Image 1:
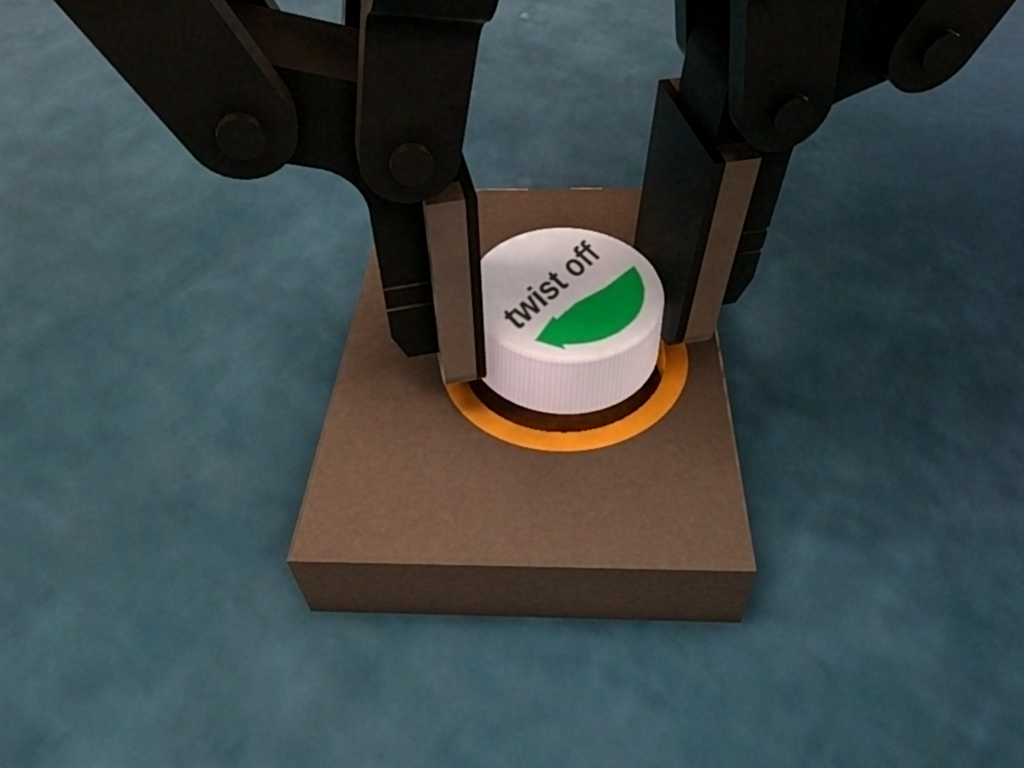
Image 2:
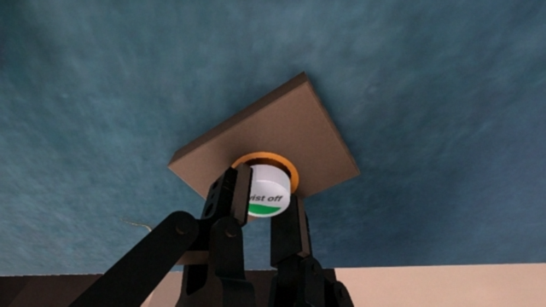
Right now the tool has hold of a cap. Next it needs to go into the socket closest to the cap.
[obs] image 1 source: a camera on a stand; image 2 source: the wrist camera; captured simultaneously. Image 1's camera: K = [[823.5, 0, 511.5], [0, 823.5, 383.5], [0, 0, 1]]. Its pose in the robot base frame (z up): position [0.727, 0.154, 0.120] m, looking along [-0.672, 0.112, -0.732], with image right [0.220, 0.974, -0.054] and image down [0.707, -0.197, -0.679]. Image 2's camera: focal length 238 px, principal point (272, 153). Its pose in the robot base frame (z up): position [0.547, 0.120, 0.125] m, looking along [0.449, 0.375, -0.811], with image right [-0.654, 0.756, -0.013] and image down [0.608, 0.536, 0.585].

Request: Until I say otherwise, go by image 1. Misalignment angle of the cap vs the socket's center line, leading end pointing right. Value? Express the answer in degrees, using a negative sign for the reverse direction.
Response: -3

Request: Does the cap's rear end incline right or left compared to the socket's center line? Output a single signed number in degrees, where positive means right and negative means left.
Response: +3

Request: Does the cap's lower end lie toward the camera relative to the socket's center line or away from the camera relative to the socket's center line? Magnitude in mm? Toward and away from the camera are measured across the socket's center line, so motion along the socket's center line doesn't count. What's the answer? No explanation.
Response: 0 mm

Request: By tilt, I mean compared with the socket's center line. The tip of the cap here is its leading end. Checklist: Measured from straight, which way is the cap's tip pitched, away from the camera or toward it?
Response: The tip is pitched 2° away from the camera.

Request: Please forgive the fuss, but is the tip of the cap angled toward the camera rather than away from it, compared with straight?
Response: No

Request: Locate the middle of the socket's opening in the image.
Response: (563, 354)

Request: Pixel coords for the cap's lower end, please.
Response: (562, 340)

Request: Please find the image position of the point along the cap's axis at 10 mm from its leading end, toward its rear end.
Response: (565, 298)

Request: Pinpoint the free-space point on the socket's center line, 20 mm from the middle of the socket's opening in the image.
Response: (562, 266)

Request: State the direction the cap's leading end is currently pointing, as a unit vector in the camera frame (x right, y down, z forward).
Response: [0.00, 0.65, 0.76]

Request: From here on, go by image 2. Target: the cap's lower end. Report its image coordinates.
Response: (262, 184)

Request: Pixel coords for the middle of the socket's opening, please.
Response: (263, 180)

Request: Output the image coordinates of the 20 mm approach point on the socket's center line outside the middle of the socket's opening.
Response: (261, 205)

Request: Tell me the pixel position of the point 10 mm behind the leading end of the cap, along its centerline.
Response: (262, 197)

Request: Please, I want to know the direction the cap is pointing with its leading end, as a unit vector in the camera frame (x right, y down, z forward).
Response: [0.01, -0.64, 0.77]

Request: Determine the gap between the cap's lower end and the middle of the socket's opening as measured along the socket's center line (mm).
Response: 4 mm

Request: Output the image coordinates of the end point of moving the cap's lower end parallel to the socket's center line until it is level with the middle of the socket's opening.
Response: (263, 180)

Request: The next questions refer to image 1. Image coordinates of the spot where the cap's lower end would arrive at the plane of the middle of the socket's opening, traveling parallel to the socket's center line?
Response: (562, 354)
